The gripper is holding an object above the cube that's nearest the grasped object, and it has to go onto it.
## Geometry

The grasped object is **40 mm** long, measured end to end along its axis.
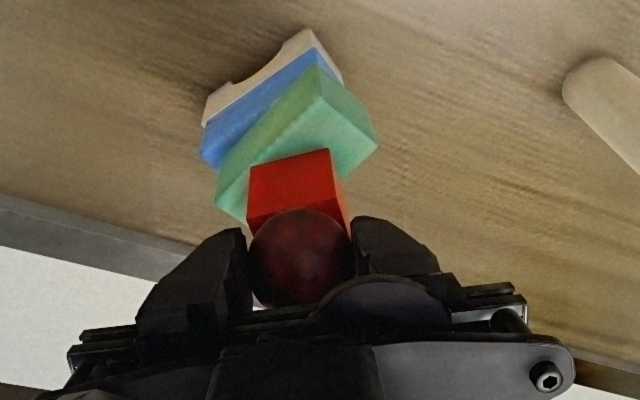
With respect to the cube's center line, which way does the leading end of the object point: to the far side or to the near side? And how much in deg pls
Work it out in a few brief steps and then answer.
Leading end at [300, 245]
20 mm back along its center line: [303, 289]
If it were straight, that would be at [302, 293]
The difference has a component of 3.5 px to the near side
At about 2.45 px/mm, that's 3.5 / 2.45 = 1.4 mm
Its rear end leans asin(1.4 / 20) = 4° that way, so its leading end points to the far side
Answer: 4° to the far side
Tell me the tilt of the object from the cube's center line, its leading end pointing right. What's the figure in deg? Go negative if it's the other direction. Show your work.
Leading end at [300, 245]
20 mm back along its center line: [303, 289]
If it were straight, that would be at [302, 293]
The difference has a component of 0.5 px right
At about 3.59 px/mm, that's 0.5 / 3.59 = 0.1 mm
Its rear end leans asin(0.1 / 20) = 0° that way
Answer: 0
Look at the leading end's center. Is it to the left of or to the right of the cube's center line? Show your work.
Leading end at [300, 245], cube at [302, 241]
Gap along the axis ≈ 1.6 mm
Pushed straight on, it lands at [300, 241]
Its miss has a component of 2.0 px left
Scale that way ≈ 3.18 px/mm
Offset = 2.0 / 3.18 = 0.6 mm
Answer: Left
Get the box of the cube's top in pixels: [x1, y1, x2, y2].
[241, 195, 357, 282]
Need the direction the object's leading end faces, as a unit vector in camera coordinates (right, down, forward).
[-0.07, -0.55, 0.83]
